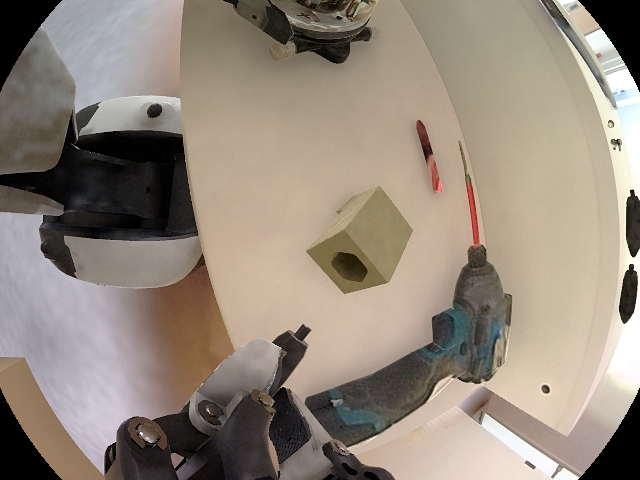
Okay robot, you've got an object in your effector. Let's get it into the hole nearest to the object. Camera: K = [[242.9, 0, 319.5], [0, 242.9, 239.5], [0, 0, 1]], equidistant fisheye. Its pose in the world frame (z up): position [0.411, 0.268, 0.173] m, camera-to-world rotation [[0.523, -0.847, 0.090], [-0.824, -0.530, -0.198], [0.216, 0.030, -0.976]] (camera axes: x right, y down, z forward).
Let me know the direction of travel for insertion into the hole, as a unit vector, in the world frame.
[0.82, -0.24, -0.51]
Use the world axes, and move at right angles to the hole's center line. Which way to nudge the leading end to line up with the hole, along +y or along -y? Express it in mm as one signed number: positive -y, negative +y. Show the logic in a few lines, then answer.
Move right ≈ -0.2 mm, along [-0.06, -0.93, 0.35]
Move to the far side ≈ -10.6 mm, along [-0.57, -0.26, -0.78]
y: -0.2 × -0.93 + -10.6 × -0.26 = 2.9 mm
So: -2.9
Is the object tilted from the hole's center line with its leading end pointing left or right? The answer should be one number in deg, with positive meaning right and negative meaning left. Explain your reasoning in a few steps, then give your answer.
Leading end at (307, 326)
10 mm back along its center line: (294, 342)
If it were straight, that would be at (295, 343)
The difference has a component of 1.0 px left
At about 2.15 px/mm, that's 1.0 / 2.15 = 0.5 mm
Its rear end leans asin(0.5 / 10) = 3° that way, so its leading end points right
So: 3
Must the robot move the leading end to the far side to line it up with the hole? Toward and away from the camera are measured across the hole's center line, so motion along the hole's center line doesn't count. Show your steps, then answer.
Leading end at (307, 326), hole at (348, 267)
Gap along the axis ≈ 35.0 mm
Pushed straight in, it lands at (342, 277)
Its miss has a component of 11.9 px to the far side
Scale that way ≈ 1.12 px/mm
Offset = 11.9 / 1.12 = 10.6 mm
So: no
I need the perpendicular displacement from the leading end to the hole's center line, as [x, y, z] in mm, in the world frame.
[6.0, 2.9, 8.3]
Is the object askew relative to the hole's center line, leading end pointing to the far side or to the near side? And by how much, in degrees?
near side, 28°
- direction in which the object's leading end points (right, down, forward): [0.61, -0.77, 0.18]
